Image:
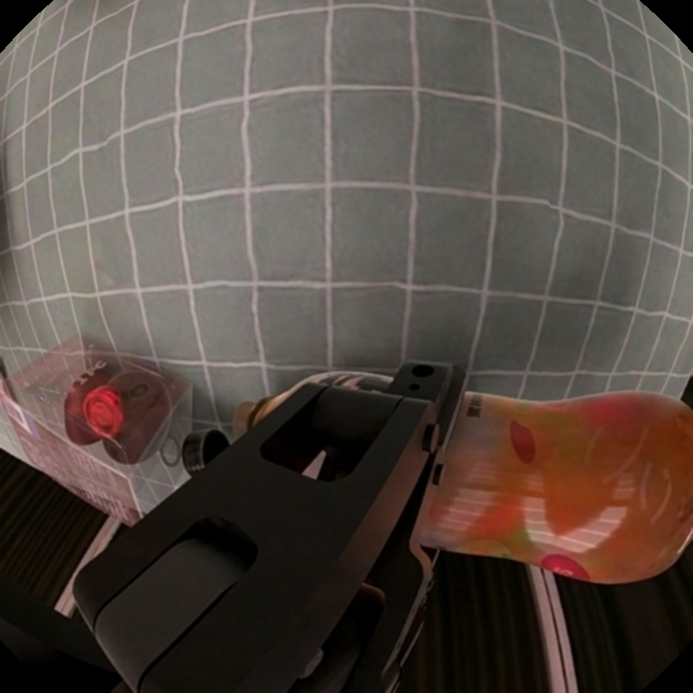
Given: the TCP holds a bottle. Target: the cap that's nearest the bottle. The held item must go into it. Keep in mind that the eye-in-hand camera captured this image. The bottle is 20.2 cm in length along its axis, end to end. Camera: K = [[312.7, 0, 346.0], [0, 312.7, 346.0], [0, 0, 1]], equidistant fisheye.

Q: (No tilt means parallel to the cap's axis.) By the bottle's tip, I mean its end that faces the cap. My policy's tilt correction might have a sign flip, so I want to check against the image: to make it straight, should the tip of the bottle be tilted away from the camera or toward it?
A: The tip should be tilted toward the camera.

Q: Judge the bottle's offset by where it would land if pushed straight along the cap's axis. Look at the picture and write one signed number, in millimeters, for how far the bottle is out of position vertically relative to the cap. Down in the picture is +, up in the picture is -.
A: -17.2 mm

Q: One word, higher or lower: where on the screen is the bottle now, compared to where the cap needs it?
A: higher

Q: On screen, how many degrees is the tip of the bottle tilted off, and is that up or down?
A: 19°, up

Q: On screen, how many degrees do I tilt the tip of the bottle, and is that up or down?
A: 19°, down

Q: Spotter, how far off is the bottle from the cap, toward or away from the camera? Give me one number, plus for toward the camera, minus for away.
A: +12.5 mm
